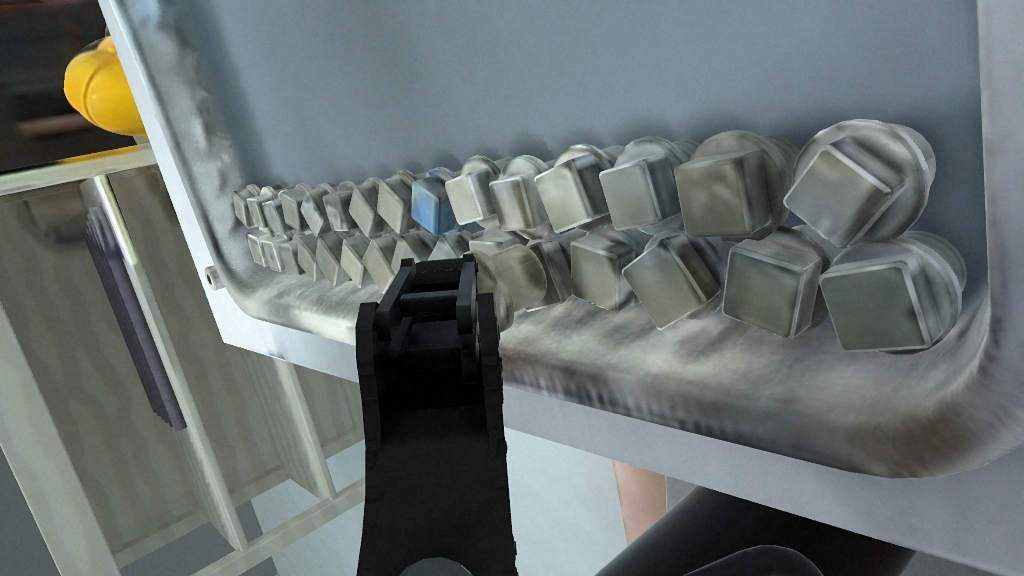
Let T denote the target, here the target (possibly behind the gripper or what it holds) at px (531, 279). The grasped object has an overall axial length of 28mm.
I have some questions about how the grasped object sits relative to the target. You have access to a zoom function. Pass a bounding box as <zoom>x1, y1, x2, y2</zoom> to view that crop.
<zoom>460, 160, 620, 320</zoom>
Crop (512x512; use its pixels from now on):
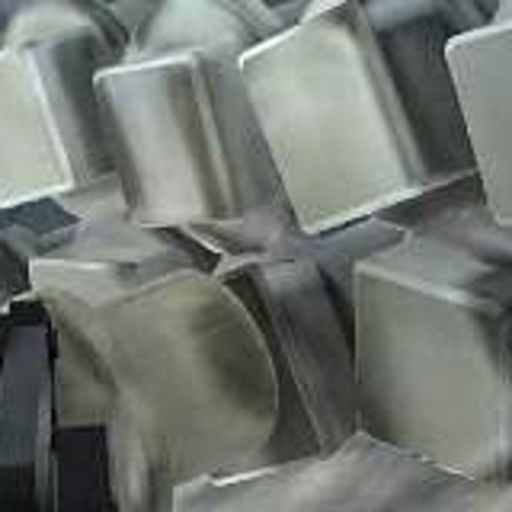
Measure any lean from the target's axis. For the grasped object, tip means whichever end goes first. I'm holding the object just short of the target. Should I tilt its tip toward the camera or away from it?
Away from the camera.
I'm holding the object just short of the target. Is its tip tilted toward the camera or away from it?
Toward the camera.
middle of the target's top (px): (228, 380)
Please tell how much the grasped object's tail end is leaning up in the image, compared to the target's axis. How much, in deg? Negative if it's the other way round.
-1
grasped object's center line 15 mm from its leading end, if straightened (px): (111, 405)
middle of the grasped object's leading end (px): (224, 356)
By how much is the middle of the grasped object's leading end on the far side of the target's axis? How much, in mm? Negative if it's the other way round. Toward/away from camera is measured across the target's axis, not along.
-3.4
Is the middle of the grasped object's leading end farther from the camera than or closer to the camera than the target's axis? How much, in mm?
closer, 3.4 mm
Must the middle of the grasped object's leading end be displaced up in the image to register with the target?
no
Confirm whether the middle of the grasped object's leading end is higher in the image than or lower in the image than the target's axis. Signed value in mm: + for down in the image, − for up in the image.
-2.4
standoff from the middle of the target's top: 1.9 mm
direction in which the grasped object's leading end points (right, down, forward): [0.82, -0.37, 0.44]
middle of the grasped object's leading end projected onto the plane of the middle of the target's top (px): (238, 350)
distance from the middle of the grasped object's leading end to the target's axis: 4.2 mm
